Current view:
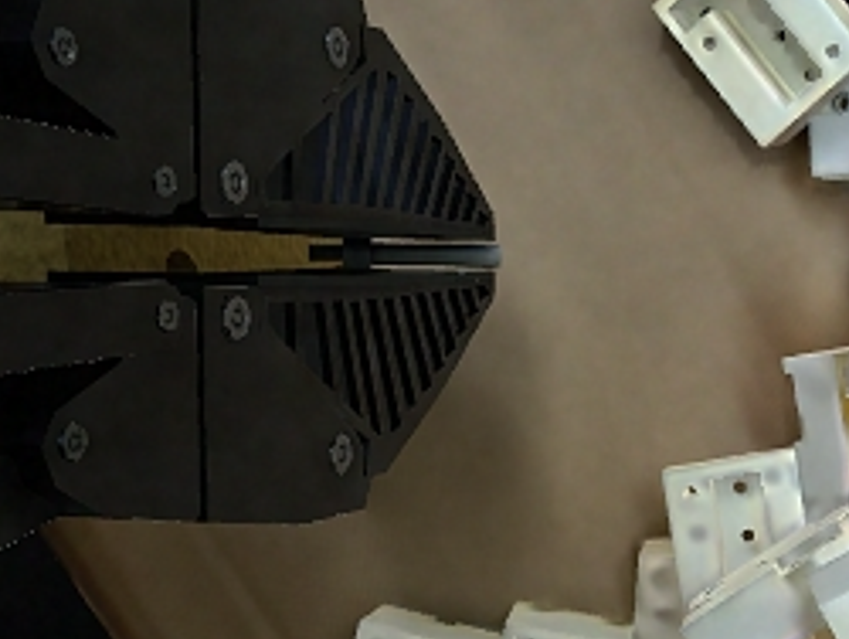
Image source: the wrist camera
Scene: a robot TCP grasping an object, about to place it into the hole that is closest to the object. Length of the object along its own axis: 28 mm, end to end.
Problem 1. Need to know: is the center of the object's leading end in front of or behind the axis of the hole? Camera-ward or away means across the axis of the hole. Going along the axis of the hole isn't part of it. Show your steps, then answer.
Leading end at (309, 252), hole at (183, 276)
Gap along the axis ≈ 22.0 mm
Pushed straight in, it lands at (170, 274)
Its miss has a component of 12.7 px toward the viewer
Scale that way ≈ 3.55 px/mm
Offset = 12.7 / 3.55 = 3.6 mm
=> in front
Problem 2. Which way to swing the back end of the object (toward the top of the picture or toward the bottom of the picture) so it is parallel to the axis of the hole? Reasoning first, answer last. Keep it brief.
Leading end at (309, 252)
20 mm back along its center line: (446, 256)
If it were straight, that would be at (436, 231)
The difference has a component of 26.4 px toward the bottom of the picture
At about 6.57 px/mm, that's 26.4 / 6.57 = 4.0 mm
Its back end leans asin(4.0 / 20) = 12° that way, so its leading end points toward the top of the picture
=> up
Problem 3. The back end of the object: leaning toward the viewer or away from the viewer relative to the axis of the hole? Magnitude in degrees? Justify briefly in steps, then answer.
If it were straight, the object would be seen about 65° from end-on
It's seen about 84° from end-on
Its back end leans 84 - 65 = 19° away from the viewer, so its leading end points toward the viewer
=> away, 19 degrees
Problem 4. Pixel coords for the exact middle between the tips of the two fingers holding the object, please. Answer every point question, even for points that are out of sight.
(408, 254)
